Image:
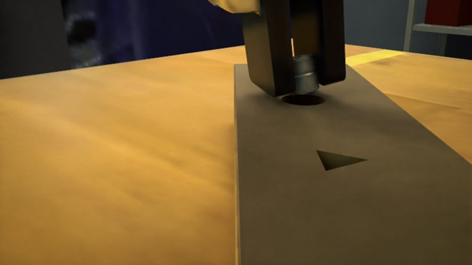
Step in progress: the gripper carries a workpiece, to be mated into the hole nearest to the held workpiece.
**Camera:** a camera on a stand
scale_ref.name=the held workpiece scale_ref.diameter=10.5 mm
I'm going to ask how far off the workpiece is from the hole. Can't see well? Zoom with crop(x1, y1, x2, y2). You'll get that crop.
crop(250, 30, 350, 130)
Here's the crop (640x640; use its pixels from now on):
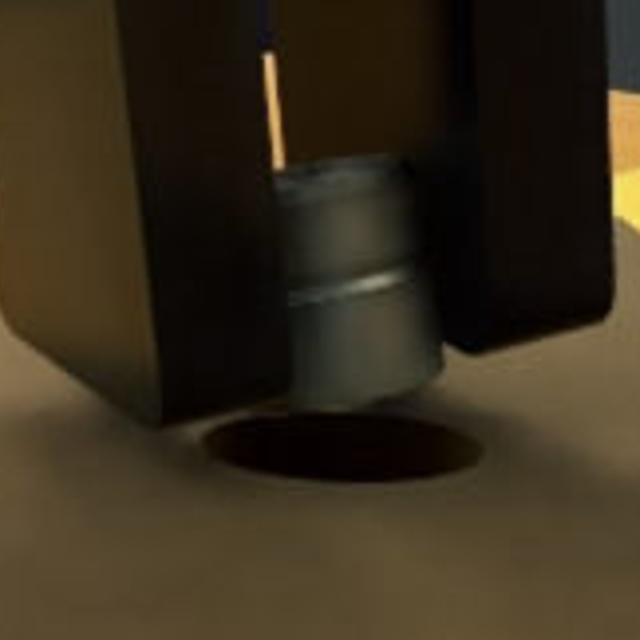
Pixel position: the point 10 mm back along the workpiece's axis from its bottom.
[304, 190]
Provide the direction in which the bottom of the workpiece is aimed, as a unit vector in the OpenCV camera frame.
[0.19, 0.96, 0.21]
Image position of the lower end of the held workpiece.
[338, 392]
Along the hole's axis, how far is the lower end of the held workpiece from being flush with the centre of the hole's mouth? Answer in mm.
2.8 mm
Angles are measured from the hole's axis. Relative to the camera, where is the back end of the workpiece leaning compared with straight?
Away from the camera
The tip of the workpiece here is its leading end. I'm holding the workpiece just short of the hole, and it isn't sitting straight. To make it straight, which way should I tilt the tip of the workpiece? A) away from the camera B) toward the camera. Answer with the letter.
A
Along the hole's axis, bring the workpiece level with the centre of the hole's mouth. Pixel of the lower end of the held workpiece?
[335, 447]
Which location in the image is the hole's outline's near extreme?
[339, 482]
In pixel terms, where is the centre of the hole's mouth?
[341, 445]
